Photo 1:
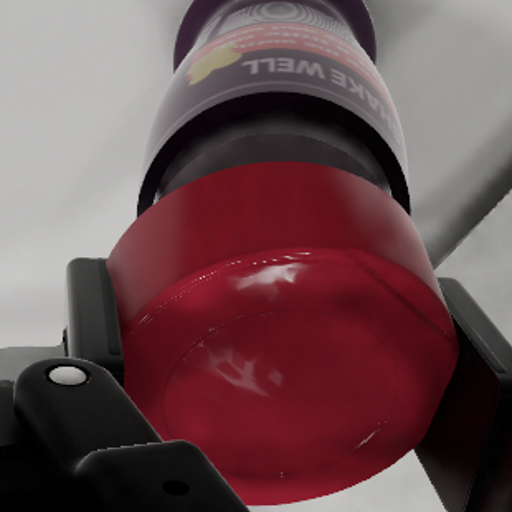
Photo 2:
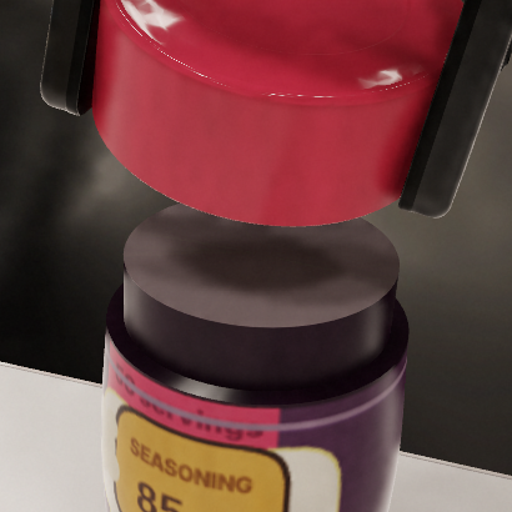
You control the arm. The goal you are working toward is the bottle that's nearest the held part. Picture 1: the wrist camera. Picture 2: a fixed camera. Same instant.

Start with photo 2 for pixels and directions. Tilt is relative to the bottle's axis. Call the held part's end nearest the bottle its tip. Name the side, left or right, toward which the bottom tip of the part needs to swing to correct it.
right

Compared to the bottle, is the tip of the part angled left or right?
Left.

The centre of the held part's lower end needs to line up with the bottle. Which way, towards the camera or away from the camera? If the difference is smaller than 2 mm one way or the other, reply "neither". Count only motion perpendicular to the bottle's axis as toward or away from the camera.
towards

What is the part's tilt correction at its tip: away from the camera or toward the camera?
The tip needs 12° toward the camera.

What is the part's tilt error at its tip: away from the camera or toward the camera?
The tip is off by 12° away from the camera.
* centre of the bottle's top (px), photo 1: [270, 254]
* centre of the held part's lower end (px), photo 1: [259, 301]
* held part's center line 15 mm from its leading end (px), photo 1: [273, 369]
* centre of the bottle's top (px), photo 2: [259, 253]
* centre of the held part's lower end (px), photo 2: [260, 116]
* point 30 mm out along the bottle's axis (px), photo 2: [272, 65]
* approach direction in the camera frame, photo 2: [0.02, 0.83, 0.56]
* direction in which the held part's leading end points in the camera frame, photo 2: [-0.07, 0.68, 0.73]
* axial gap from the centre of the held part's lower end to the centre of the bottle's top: 21.2 mm
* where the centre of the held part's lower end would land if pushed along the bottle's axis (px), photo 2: [252, 244]
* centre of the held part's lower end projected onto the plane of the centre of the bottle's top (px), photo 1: [261, 239]
